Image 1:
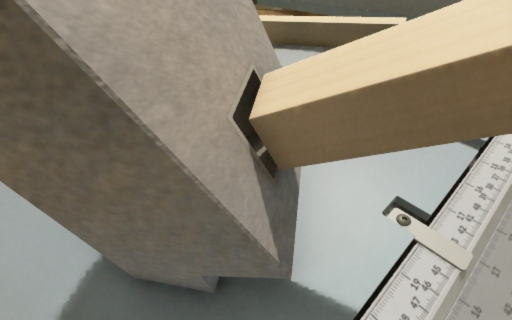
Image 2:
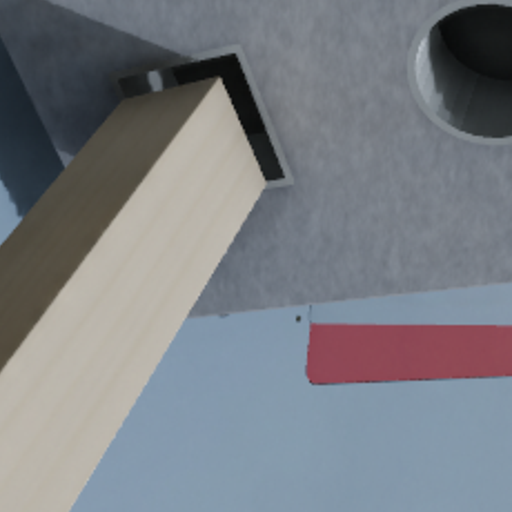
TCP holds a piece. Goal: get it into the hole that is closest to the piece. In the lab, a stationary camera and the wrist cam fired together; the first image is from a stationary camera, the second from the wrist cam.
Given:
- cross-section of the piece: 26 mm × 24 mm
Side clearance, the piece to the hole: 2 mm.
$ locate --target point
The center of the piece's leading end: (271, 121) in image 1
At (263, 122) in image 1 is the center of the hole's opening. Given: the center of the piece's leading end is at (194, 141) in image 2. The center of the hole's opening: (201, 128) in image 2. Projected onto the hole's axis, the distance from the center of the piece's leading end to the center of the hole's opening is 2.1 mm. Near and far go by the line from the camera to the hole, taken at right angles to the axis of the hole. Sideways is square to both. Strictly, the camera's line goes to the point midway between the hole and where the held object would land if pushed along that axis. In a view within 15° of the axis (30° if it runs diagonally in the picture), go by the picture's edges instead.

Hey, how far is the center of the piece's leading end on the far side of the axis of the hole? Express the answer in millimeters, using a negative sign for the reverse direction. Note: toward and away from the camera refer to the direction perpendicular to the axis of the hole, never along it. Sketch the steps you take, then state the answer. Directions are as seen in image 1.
Image 1: leading end at (271, 121), hole at (263, 122)
Image 2: leading end at (194, 141), hole at (201, 128)
Let g be the gap along the axis, d the offset away from image 1's camera, and s the offset downward in image 1
s ≈ 0.4 mm
In image 1 it looks 2.8 mm out along the axis: 0.92 g + 0.4 d = 2.8
In image 2 it looks 3.0 mm out along the axis: 0.6 g + 0.77 d + 0.24 s = 3.0
Solving: g = 2.1 mm, d = 2.1 mm
Final answer: +2.1

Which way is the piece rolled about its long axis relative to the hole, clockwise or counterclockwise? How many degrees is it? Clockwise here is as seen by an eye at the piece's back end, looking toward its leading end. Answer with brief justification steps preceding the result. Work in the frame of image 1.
Across its leading end, its midline runs from (256, 94) to (283, 144)
Matched to the hole, that would run from (256, 93) to (283, 145)
So it's rolled about 2° counterclockwise
Final answer: 2° counterclockwise

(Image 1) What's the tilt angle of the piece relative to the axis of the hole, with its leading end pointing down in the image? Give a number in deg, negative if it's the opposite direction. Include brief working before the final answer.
Leading end at (271, 121)
50 mm back along its center line: (443, 76)
If it were straight, that would be at (442, 69)
The difference has a component of 6.8 px down in the image
At about 3.87 px/mm, that's 6.8 / 3.87 = 1.8 mm
Its back end leans asin(1.8 / 50) = 2° that way, so its leading end points up in the image
Final answer: -2

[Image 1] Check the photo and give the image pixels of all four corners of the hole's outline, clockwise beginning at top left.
(253, 68), (283, 126), (274, 180), (232, 117)

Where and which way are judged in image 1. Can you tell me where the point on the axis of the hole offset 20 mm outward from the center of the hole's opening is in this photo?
(319, 105)

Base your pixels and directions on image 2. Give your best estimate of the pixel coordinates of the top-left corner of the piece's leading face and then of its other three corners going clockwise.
(121, 99), (220, 74), (267, 183), (170, 202)

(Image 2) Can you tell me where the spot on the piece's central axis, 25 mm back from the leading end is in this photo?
(149, 204)

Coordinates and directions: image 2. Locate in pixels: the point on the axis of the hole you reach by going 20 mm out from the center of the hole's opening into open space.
(169, 179)

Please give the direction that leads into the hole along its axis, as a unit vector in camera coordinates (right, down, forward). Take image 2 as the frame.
[0.35, -0.57, 0.74]

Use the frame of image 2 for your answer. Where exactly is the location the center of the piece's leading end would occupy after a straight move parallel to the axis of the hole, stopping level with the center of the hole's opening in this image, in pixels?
(197, 136)

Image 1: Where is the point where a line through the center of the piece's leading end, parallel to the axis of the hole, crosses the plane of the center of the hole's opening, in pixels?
(266, 123)

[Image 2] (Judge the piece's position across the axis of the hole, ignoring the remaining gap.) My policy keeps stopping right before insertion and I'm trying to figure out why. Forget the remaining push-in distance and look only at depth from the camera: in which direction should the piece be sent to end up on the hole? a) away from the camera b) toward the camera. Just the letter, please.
b
